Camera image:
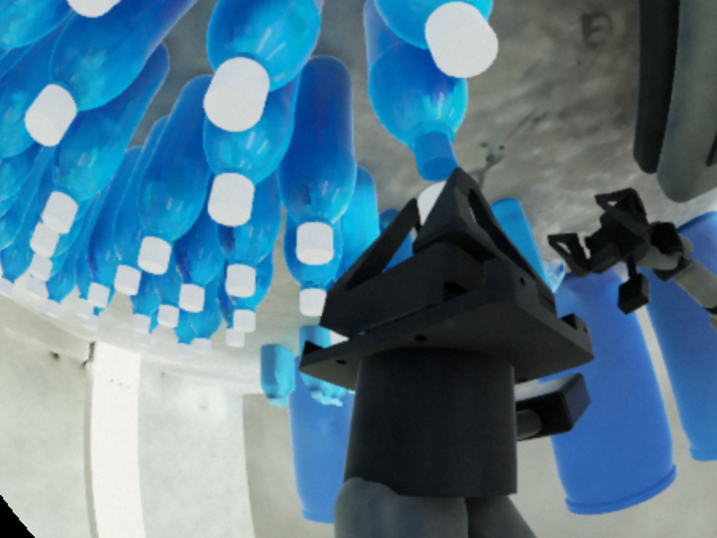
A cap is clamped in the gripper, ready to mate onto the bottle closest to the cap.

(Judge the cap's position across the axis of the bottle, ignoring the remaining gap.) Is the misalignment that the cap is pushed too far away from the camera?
No
